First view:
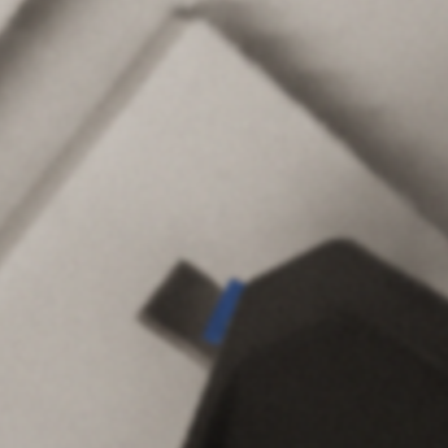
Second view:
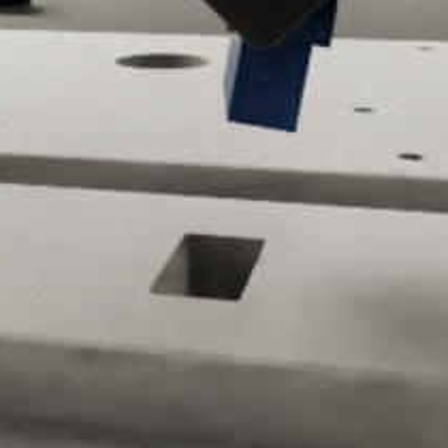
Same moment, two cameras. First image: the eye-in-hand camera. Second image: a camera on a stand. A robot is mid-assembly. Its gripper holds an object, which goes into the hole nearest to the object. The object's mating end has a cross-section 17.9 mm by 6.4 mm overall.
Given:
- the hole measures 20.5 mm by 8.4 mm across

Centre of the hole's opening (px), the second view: (210, 263)
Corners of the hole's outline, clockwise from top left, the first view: (181, 256), (309, 351), (266, 409), (134, 318)
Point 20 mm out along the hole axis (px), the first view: (300, 404)
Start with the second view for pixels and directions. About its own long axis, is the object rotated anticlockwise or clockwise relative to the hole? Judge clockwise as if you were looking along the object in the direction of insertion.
Anticlockwise
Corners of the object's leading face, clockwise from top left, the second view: (223, 81), (283, 91), (296, 133), (227, 122)
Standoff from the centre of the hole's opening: 15.6 mm
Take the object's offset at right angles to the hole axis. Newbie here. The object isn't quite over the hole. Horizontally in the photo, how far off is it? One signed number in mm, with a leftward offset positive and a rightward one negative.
-4.5 mm
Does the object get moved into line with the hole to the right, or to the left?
left
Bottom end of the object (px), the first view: (286, 339)
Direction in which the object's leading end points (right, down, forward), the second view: [-0.12, 0.97, 0.19]
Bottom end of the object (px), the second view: (257, 105)
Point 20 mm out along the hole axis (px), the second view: (210, 65)
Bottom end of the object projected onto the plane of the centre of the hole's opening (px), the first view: (229, 292)
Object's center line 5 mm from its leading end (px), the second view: (265, 56)
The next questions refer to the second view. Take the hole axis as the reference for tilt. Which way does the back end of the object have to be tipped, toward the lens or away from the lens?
Away from the lens
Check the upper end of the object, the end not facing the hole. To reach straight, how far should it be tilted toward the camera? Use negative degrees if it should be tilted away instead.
-2°
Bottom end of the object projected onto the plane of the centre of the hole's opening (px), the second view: (256, 258)
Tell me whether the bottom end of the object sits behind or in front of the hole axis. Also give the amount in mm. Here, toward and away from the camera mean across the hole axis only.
Behind, 2.3 mm
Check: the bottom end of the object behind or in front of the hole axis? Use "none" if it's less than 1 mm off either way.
Behind
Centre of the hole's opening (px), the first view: (225, 335)
